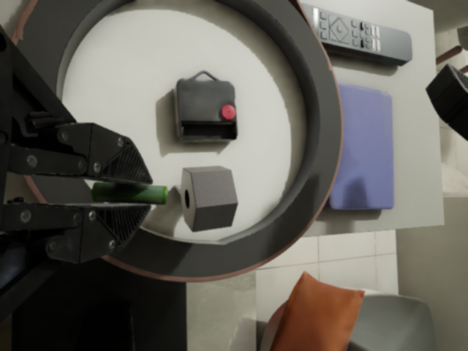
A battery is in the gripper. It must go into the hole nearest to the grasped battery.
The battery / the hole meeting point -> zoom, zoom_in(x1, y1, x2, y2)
zoom_in(90, 130, 220, 260)
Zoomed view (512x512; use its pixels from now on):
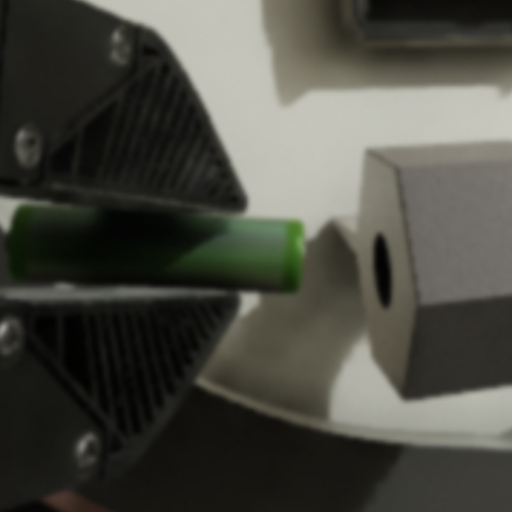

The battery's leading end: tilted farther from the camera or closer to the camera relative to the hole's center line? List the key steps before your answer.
If it were straight, the battery would be seen about 81° from end-on
It's seen about 88° from end-on
Its back end leans 88 - 81 = 7° farther from the camera, so its leading end points closer to the camera
=> Closer

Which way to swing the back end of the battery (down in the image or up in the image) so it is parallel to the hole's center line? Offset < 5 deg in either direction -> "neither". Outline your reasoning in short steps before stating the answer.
Leading end at (303, 257)
50 mm back along its center line: (9, 241)
If it were straight, that would be at (3, 285)
The difference has a component of 44.5 px up in the image
At about 5.81 px/mm, that's 44.5 / 5.81 = 7.7 mm
Its back end leans asin(7.7 / 50) = 9° that way, so its leading end points down in the image
=> Down

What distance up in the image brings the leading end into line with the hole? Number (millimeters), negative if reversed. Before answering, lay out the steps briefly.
Leading end at (303, 257), hole at (382, 270)
Gap along the axis ≈ 14.7 mm
Pushed straight in, it lands at (380, 249)
Its miss has a component of 20.8 px up in the image
Scale that way ≈ 5.21 px/mm
Offset = 20.8 / 5.21 = 4.0 mm
=> -4.0

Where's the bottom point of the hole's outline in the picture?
(385, 309)

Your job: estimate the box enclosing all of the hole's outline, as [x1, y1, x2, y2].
[373, 232, 391, 308]

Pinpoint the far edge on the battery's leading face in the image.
(301, 258)

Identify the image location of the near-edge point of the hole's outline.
(391, 270)

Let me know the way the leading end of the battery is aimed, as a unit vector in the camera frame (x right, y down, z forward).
[0.96, 0.07, 0.26]
